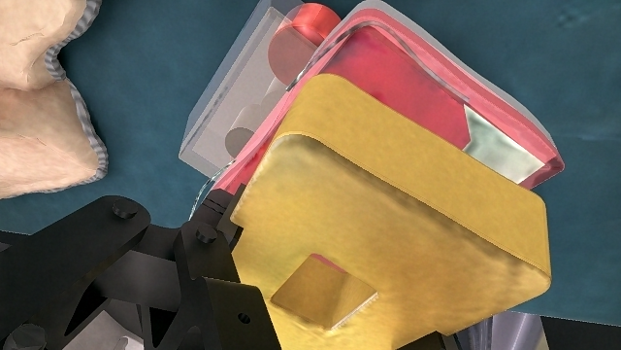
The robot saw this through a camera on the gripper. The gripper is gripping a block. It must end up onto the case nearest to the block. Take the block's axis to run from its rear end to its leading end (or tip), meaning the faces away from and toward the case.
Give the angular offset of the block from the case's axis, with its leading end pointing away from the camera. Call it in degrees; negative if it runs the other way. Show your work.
Leading end at [339, 236]
20 mm back along its center line: [323, 286]
If it were straight, that would be at [330, 280]
The difference has a component of 8.8 px further from the camera
At about 2.21 px/mm, that's 8.8 / 2.21 = 4.0 mm
Its rear end leans asin(4.0 / 20) = 12° that way, so its leading end points nearer to the camera
Answer: -12
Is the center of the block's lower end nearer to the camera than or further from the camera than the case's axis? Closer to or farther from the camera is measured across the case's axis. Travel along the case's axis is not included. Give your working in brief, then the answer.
Leading end at [339, 236], case at [343, 208]
Gap along the axis ≈ 16.2 mm
Pushed straight on, it lands at [345, 206]
Its miss has a component of 1.6 px nearer to the camera
Scale that way ≈ 2.11 px/mm
Offset = 1.6 / 2.11 = 0.8 mm
Answer: Nearer
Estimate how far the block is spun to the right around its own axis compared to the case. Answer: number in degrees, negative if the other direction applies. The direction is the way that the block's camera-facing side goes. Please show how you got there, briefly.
Across its leading end, its midline runs from [245, 185] to [427, 284]
Matched to the case, that would run from [250, 177] to [418, 289]
So it's rolled about 8° to the left
Answer: -8
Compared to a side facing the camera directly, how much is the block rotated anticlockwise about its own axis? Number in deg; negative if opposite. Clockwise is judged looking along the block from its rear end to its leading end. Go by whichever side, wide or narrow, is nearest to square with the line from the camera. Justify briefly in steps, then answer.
Across its leading end, its midline runs from [245, 185] to [427, 284]
Square to the camera, that would run from [240, 203] to [442, 270]
So it's rolled about 17° clockwise
Answer: -17
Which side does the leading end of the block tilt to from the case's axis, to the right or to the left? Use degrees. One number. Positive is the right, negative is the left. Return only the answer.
5
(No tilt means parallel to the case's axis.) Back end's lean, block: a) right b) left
b
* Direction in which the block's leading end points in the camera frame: [0.29, -0.69, 0.67]
